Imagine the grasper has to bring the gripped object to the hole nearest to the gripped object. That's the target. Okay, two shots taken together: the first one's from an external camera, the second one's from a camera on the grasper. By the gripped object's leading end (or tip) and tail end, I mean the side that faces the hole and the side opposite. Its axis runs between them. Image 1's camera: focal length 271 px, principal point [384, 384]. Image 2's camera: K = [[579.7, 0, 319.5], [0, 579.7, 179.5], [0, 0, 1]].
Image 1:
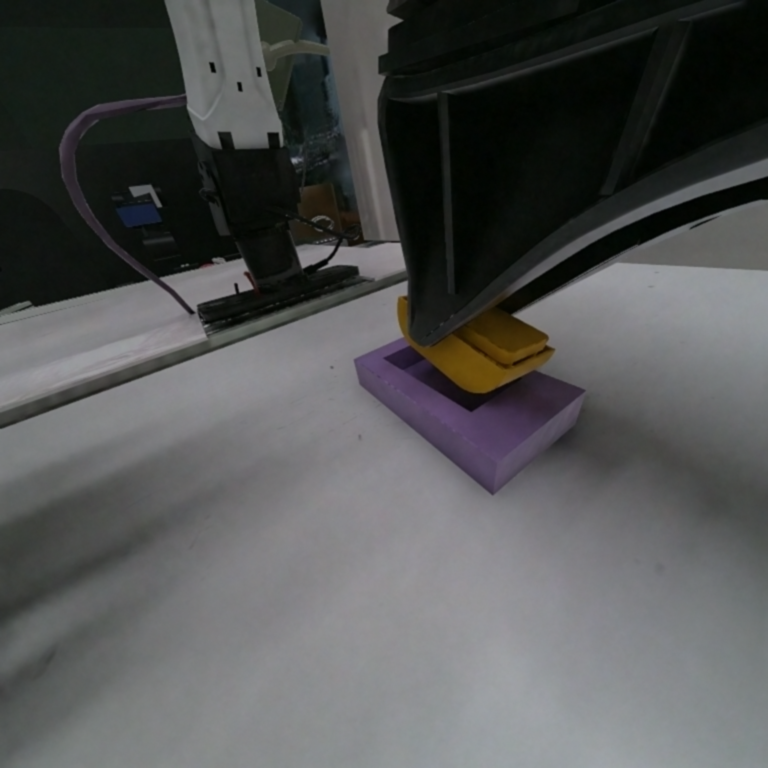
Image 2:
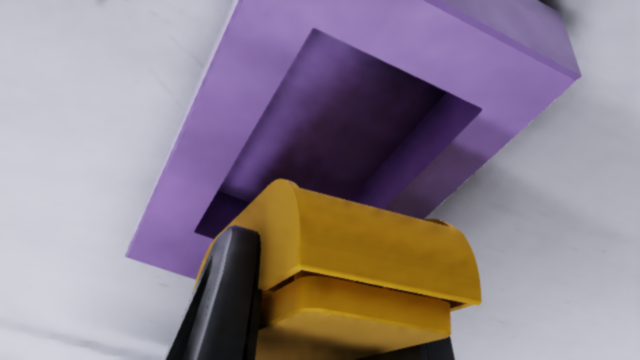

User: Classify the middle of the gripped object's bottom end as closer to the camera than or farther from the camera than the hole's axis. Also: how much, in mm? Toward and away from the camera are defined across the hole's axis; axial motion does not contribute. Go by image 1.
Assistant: closer, 2.4 mm
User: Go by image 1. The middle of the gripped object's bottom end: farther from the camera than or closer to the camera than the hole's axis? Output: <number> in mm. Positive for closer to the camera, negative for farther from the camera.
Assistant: 2.4
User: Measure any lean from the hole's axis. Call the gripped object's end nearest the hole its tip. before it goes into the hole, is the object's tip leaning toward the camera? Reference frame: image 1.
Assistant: no
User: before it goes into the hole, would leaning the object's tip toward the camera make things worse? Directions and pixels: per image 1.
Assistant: no
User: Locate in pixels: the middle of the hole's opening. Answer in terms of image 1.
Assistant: [443, 366]
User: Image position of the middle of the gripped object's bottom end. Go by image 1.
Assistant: [457, 356]
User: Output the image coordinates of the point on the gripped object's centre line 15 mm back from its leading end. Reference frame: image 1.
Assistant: [466, 328]
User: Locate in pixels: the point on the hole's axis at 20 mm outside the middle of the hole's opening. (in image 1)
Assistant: [442, 330]
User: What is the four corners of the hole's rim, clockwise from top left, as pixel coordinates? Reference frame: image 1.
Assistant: [382, 358], [426, 337], [522, 378], [471, 412]
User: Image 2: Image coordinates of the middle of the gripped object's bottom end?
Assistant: [312, 229]
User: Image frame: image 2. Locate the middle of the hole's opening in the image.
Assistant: [316, 179]
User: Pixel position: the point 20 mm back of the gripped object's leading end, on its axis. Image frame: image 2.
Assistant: [305, 327]
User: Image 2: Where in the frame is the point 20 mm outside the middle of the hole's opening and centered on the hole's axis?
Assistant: [306, 261]
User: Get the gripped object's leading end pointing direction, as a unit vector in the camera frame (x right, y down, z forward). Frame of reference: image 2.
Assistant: [0.06, -0.90, 0.43]
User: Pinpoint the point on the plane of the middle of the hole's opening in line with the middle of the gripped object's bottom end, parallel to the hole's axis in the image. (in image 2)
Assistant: [316, 201]
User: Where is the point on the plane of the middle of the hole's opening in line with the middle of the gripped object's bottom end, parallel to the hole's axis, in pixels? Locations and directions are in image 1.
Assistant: [457, 369]
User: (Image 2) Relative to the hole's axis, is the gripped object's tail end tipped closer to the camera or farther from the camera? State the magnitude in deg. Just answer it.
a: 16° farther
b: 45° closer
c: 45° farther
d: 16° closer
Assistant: a
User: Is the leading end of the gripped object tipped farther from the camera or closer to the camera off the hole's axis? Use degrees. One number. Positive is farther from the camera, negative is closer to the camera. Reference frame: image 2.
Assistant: -16
